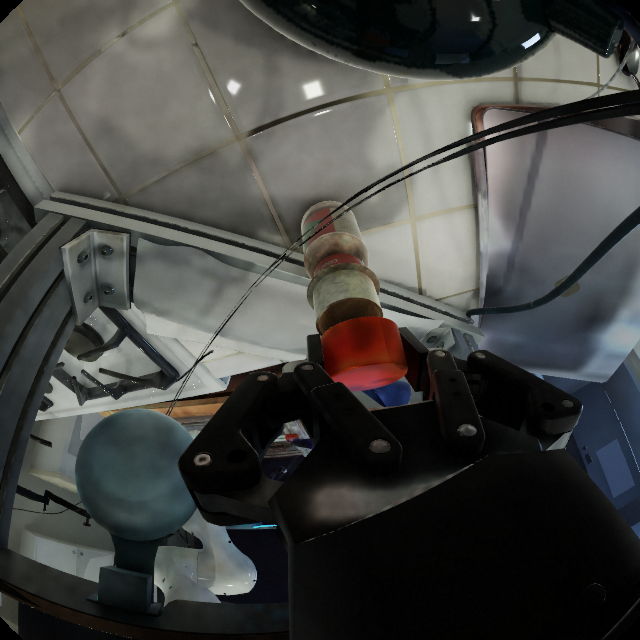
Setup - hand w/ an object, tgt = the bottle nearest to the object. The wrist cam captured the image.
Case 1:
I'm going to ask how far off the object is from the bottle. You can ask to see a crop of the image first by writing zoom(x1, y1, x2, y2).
zoom(300, 240, 440, 380)
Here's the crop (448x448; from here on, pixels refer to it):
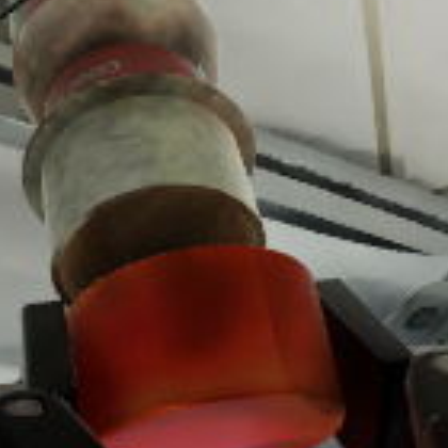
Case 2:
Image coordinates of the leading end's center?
[190, 308]
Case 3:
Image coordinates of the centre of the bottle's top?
[160, 263]
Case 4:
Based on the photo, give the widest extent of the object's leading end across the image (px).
252 px
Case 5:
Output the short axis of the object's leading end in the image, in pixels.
110 px
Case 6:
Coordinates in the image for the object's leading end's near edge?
[178, 248]
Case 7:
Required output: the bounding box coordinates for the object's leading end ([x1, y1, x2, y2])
[65, 243, 313, 361]
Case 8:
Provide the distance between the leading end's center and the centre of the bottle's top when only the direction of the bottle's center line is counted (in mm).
9 mm
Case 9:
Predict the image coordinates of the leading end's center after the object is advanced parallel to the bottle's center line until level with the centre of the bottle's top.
[182, 270]
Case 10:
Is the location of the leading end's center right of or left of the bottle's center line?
right
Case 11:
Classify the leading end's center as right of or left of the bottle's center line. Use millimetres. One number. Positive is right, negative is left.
3
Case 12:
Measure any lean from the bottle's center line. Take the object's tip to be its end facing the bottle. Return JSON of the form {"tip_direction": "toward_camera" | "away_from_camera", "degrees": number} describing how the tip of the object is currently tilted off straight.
{"tip_direction": "toward_camera", "degrees": 13}
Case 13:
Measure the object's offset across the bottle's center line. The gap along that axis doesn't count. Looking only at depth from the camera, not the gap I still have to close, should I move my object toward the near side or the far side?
Toward the near side.
